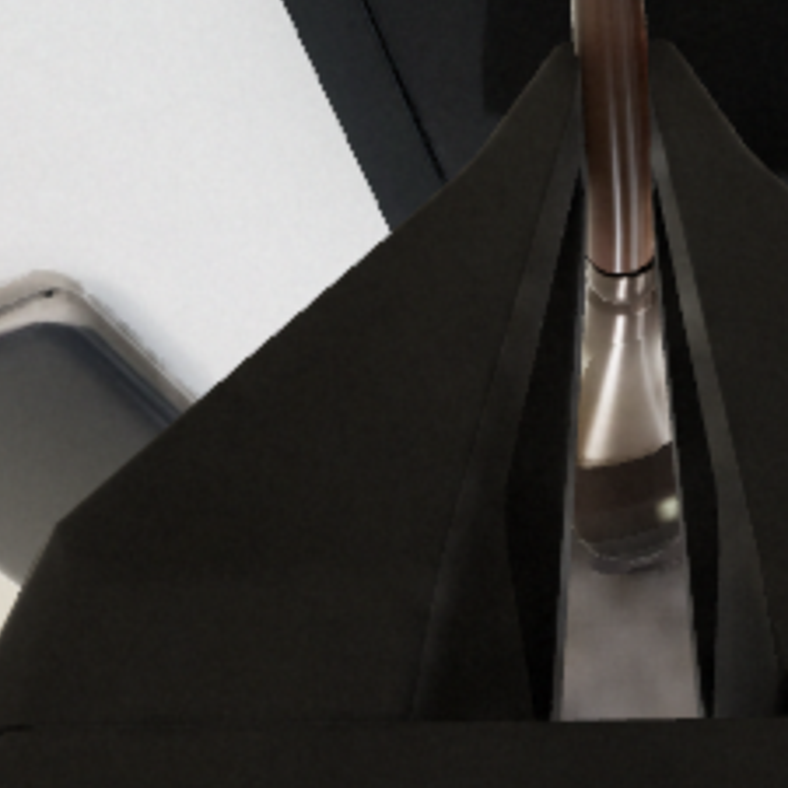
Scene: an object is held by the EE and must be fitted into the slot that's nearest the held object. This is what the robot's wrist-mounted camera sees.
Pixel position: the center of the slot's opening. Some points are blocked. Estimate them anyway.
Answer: (653, 547)

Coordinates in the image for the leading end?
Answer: (644, 555)

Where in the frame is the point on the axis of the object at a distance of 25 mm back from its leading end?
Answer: (637, 460)

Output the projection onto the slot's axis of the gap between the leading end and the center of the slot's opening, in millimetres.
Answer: 4.4

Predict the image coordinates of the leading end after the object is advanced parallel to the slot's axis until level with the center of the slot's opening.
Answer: (644, 571)

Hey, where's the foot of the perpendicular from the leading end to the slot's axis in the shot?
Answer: (653, 531)

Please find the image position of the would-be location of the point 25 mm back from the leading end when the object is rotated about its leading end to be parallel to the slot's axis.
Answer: (642, 458)

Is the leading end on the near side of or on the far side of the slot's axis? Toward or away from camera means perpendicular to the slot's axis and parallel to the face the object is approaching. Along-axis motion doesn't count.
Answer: near side

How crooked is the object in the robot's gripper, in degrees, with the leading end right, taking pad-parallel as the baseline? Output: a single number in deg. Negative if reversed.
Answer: 1

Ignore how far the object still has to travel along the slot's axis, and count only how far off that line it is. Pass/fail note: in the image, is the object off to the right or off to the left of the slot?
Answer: Off to the left

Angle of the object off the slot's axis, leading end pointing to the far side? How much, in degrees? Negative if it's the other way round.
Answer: 1

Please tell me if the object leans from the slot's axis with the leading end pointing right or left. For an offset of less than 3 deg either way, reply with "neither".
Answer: neither

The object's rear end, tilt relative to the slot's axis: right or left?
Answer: left
